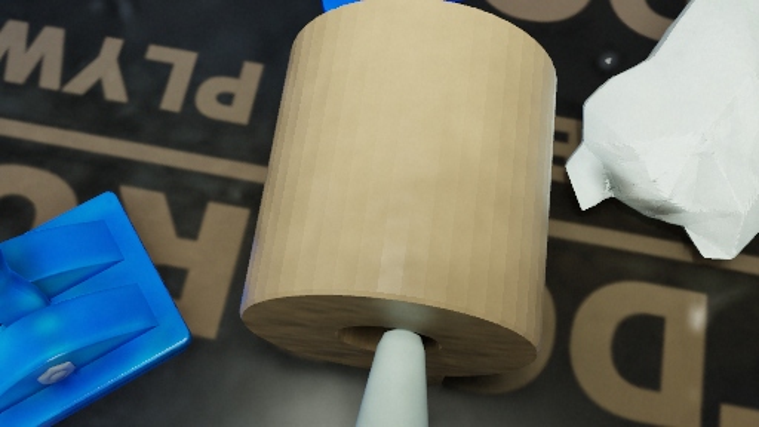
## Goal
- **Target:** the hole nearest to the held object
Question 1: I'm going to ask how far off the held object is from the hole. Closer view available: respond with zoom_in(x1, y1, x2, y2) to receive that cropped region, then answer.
zoom_in(260, 127, 560, 427)
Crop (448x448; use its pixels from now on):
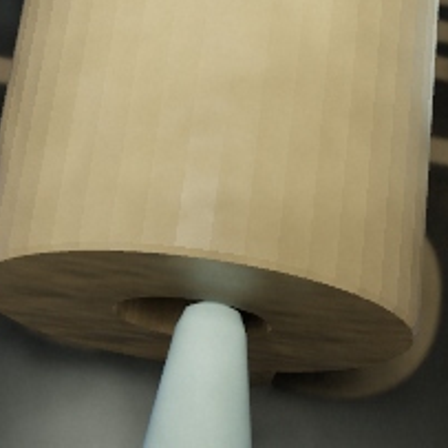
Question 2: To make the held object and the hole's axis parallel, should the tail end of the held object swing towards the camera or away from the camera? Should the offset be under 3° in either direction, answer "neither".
neither
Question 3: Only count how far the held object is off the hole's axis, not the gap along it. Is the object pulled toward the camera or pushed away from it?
pulled
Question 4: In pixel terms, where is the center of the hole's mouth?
(191, 319)
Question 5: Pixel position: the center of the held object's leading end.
(213, 304)
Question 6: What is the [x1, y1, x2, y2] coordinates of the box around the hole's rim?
[113, 296, 270, 339]
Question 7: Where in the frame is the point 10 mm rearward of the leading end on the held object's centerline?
(201, 412)
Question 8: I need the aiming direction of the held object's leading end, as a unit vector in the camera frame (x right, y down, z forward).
[0.12, -0.92, 0.38]
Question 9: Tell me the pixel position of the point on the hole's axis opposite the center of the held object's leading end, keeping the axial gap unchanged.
(191, 321)
